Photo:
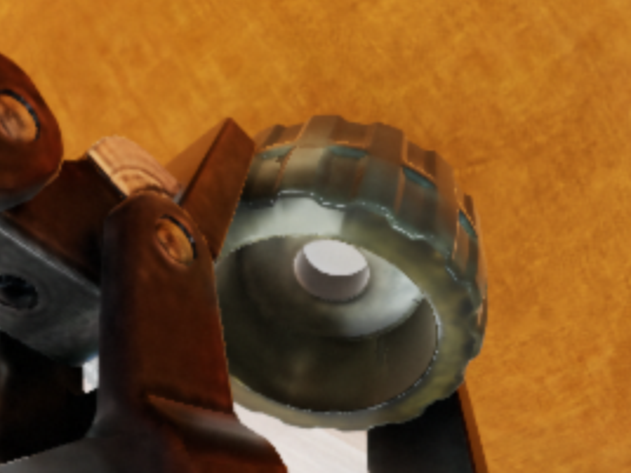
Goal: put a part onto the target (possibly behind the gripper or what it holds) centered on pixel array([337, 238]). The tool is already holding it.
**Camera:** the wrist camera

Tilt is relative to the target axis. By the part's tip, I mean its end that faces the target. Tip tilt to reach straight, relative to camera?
4.0° away from the camera.

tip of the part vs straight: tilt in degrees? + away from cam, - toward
-4.0°

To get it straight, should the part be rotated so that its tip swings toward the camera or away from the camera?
Away from the camera
